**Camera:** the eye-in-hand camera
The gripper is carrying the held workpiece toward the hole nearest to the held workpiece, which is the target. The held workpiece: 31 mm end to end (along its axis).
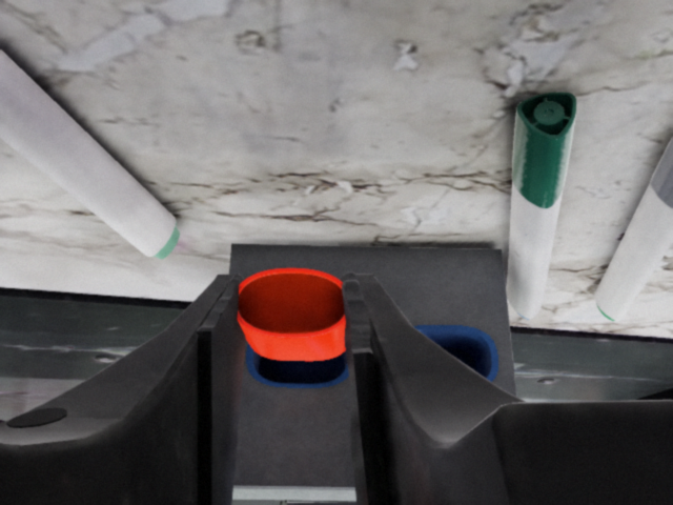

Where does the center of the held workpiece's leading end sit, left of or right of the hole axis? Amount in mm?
Right, 0.5 mm
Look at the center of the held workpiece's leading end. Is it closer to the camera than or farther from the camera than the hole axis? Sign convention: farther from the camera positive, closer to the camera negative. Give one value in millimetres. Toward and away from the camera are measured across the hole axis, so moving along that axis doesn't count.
-0.2
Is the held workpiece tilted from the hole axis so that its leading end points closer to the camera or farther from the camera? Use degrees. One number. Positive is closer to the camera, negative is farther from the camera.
-7
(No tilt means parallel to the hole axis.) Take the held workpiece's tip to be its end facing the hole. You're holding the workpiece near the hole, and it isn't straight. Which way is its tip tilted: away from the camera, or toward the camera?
away
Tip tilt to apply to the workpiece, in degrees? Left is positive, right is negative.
+2°
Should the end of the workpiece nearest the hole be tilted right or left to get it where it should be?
left
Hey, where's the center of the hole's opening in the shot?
(300, 354)
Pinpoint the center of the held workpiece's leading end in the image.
(299, 328)
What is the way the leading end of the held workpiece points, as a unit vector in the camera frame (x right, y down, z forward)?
[0.00, 0.30, 0.96]
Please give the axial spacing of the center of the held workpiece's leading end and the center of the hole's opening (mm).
24.6 mm
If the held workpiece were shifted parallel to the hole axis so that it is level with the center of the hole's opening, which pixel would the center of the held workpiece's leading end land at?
(302, 354)
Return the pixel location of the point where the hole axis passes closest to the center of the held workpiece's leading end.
(297, 328)
